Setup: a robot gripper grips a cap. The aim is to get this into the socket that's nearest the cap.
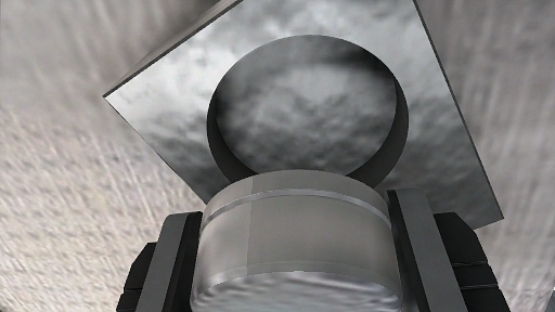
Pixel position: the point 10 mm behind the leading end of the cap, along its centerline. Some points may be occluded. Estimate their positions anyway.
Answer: [296, 270]
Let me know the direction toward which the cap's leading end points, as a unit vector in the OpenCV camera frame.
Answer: [0.00, -0.75, 0.66]
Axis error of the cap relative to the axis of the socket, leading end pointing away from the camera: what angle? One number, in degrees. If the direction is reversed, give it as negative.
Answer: -16
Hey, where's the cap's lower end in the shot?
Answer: [295, 226]
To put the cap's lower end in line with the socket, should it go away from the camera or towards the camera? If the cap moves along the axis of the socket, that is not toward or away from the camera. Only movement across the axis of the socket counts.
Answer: Towards
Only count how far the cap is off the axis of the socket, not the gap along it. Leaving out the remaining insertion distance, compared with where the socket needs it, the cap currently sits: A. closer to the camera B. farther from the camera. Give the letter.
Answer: B
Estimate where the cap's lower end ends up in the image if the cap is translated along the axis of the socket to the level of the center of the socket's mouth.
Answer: [294, 189]
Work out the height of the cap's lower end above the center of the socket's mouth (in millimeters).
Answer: 13.1
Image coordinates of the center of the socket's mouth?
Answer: [306, 136]
